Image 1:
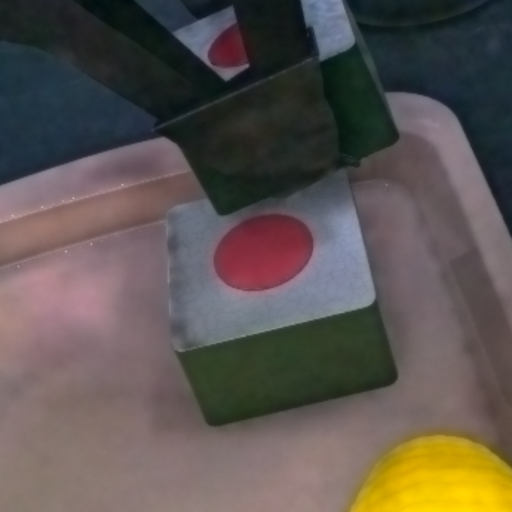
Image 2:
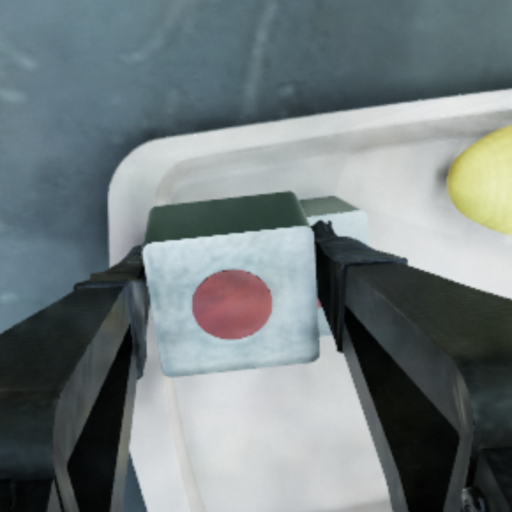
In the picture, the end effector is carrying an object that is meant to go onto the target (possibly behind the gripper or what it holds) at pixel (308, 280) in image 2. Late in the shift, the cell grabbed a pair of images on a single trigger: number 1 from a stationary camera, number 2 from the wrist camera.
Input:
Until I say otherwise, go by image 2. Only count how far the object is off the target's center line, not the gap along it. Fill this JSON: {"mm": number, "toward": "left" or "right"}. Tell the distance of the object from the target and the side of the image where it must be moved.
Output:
{"mm": 23.8, "toward": "right"}
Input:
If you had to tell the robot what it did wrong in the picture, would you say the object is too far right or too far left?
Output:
I'd say it's too far left.
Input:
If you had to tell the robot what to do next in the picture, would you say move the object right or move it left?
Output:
I'd say move it right.
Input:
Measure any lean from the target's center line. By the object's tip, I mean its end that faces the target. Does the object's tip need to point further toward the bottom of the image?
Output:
Yes
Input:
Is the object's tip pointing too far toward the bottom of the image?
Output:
No
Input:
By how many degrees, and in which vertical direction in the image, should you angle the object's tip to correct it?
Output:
10° down
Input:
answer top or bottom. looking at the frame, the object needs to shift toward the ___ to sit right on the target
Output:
bottom
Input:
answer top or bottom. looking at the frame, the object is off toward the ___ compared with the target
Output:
top
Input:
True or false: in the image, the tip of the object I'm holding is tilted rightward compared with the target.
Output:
True
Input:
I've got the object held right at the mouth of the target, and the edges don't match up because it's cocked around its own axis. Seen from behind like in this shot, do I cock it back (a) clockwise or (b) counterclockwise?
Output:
a
